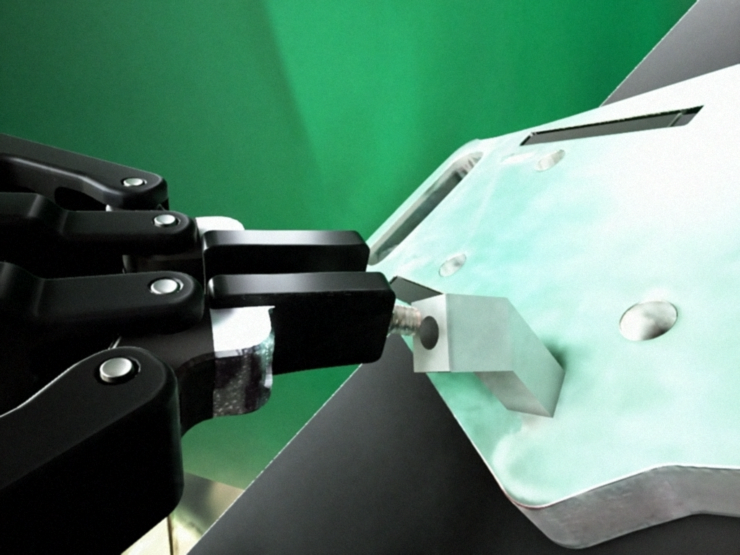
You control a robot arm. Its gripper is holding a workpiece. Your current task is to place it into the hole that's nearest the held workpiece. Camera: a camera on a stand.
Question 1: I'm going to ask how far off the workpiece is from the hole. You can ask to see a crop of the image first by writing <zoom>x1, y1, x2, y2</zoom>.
<zoom>350, 270, 450, 370</zoom>
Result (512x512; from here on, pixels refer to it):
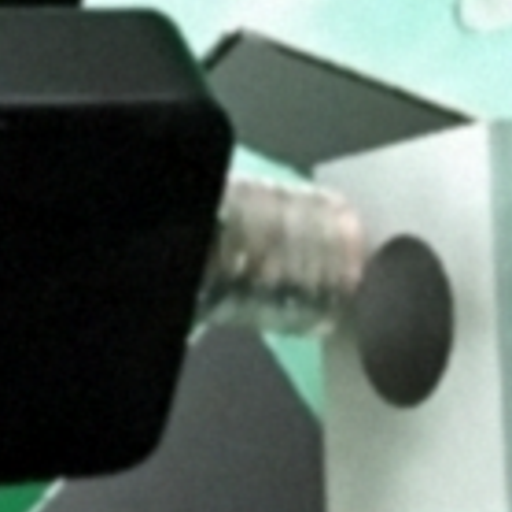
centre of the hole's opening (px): x=403, y=321
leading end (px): x=314, y=263
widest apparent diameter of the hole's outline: 176 px
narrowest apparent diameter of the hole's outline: 99 px
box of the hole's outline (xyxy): [355, 233, 454, 409]
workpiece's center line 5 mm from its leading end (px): x=235, y=250
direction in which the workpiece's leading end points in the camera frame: [0.82, 0.18, 0.54]
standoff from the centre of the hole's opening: 0.8 mm
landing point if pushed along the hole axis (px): x=327, y=264
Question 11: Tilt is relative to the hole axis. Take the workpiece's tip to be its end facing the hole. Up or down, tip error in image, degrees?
Down 6°
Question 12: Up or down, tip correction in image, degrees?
Up 6°
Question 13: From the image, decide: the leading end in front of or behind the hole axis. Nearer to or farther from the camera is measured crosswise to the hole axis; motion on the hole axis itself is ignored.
behind
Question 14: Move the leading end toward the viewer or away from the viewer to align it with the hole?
toward
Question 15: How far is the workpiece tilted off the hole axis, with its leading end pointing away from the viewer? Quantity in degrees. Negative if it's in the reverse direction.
6
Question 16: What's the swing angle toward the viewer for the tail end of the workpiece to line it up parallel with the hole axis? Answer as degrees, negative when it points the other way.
-6
